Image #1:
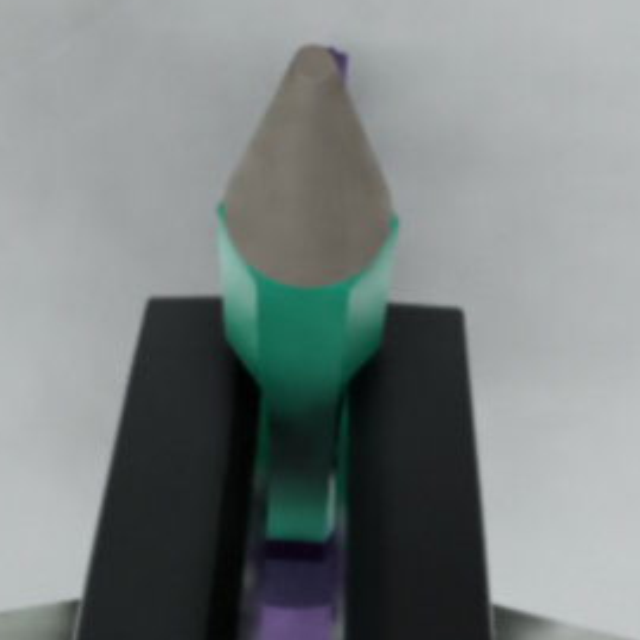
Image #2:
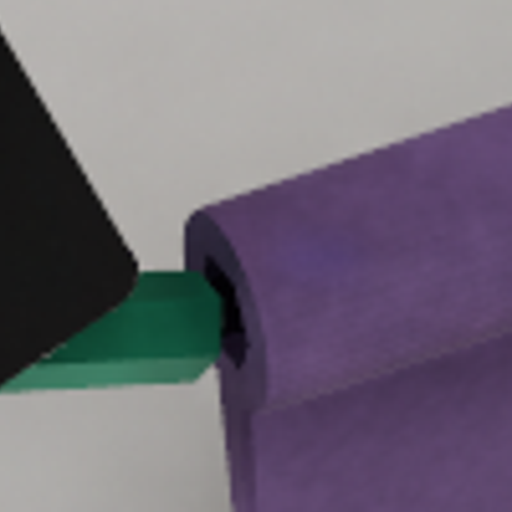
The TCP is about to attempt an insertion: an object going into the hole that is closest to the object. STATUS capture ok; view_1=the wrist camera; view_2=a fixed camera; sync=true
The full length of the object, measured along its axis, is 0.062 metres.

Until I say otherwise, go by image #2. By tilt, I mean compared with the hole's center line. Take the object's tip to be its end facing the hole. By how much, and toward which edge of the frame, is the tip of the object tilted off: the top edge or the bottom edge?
14° toward the bottom edge
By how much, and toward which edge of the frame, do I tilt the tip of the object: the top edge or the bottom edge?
14° toward the top edge
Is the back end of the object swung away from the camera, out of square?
No
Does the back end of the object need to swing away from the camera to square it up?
Yes
